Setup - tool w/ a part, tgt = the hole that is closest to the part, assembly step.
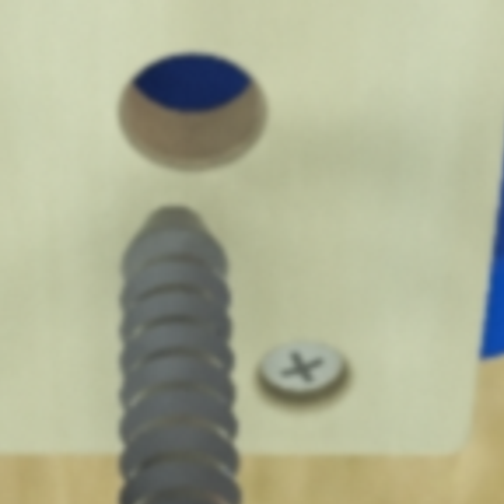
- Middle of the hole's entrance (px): [192, 113]
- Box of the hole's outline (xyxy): [123, 57, 261, 167]
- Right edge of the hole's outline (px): [262, 113]
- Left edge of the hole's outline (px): [123, 114]
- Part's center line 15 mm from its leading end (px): [176, 361]
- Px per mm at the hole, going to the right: 11.4
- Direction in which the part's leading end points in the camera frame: [-0.02, -0.64, 0.77]
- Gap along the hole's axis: 10.2 mm
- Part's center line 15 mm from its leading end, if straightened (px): [173, 352]
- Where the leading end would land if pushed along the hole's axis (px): [173, 155]
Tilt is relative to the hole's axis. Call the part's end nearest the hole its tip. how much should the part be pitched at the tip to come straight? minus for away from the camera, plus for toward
-4°
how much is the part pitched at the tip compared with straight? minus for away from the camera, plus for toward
+4°
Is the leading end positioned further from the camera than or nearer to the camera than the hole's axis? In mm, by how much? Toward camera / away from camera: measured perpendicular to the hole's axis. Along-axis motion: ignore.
4.6 mm further
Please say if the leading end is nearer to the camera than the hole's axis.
No
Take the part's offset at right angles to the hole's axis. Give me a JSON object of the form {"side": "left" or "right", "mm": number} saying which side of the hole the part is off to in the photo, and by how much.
{"side": "left", "mm": 1.7}
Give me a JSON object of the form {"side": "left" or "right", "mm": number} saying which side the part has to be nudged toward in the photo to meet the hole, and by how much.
{"side": "right", "mm": 1.7}
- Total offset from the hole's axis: 4.9 mm
